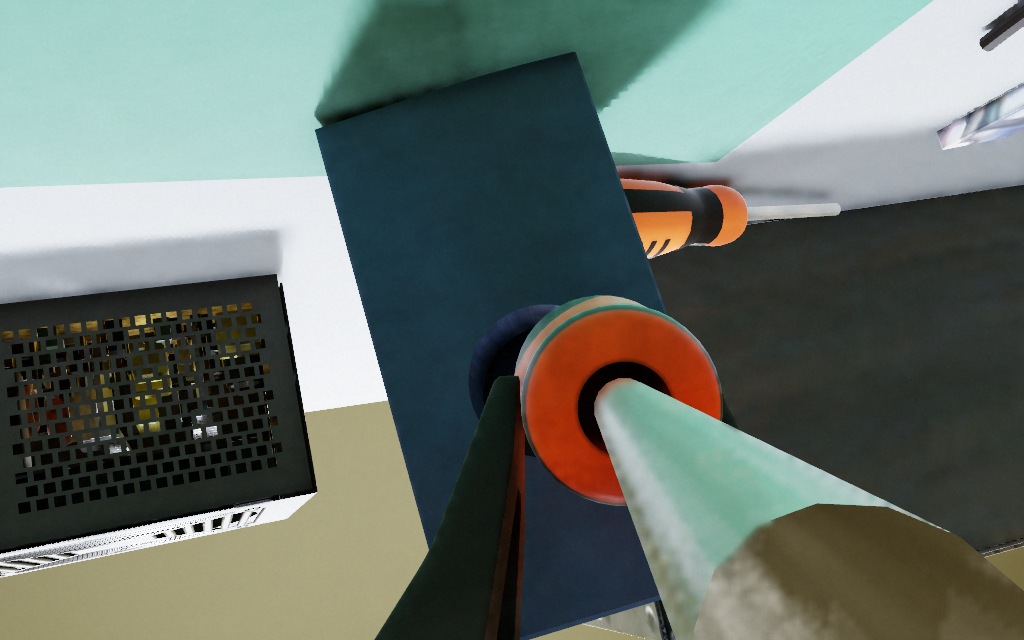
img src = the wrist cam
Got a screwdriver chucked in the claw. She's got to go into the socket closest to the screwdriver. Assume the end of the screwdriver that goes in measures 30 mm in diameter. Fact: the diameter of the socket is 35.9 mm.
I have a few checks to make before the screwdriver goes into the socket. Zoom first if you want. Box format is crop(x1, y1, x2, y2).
crop(300, 90, 750, 540)
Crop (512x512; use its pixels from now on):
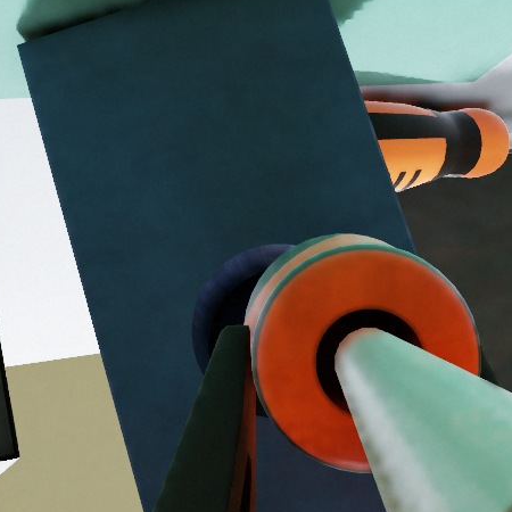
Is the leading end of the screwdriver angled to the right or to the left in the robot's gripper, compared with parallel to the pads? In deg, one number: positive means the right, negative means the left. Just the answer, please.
0
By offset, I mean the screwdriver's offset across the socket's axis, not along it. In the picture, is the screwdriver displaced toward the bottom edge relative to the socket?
No
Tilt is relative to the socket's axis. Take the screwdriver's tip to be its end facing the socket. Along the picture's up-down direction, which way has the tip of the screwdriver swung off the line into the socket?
Upward
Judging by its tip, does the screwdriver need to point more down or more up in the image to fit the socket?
down
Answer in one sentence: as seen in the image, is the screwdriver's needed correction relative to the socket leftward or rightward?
Its needed correction is leftward.
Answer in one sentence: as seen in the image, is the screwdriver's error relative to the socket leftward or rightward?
Its error is rightward.
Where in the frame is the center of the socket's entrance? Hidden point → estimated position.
x=278, y=329
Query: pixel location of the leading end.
x=334, y=323
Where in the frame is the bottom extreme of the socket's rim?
x=279, y=418
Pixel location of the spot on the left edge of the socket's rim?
x=191, y=330
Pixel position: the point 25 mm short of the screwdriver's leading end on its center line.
x=337, y=327
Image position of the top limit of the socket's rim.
x=277, y=243
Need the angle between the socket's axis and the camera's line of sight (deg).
8
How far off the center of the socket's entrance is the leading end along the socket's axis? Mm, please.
Can't tell exactly from nearly end-on: roughly 0 to 6 mm. A side view would settle it.
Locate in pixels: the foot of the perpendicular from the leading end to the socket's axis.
x=277, y=328
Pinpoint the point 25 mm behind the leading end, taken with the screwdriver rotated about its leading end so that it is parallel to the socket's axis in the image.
x=333, y=304
